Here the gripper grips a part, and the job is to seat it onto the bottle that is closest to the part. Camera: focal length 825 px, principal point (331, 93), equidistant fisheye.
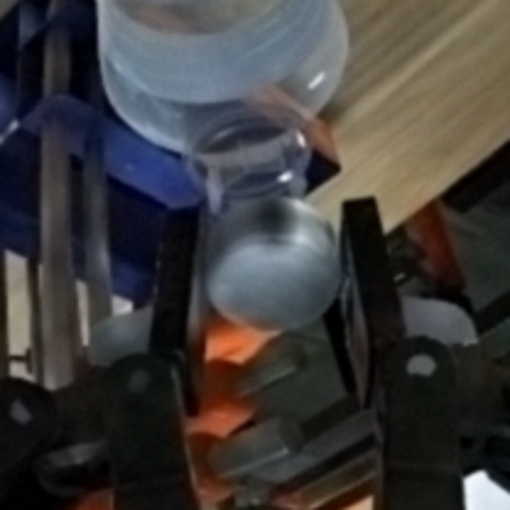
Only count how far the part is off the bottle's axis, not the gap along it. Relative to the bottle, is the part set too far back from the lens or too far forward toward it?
Too far forward toward the lens, 3.5 mm.
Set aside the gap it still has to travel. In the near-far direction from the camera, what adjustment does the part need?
Move it farther from the camera.
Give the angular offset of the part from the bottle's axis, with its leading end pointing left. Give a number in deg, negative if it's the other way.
-8
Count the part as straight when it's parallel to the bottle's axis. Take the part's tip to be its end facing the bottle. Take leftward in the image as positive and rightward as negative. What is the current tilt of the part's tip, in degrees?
-8°
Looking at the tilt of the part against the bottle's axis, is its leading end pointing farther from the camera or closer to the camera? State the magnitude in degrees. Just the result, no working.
16° farther
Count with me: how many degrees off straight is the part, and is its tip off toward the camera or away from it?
16 degrees, away from the camera.
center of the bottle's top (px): (260, 198)
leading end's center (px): (271, 248)
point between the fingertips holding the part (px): (270, 232)
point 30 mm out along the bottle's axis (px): (291, 316)
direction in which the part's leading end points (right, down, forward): [-0.09, -0.51, 0.86]
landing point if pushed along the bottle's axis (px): (256, 189)
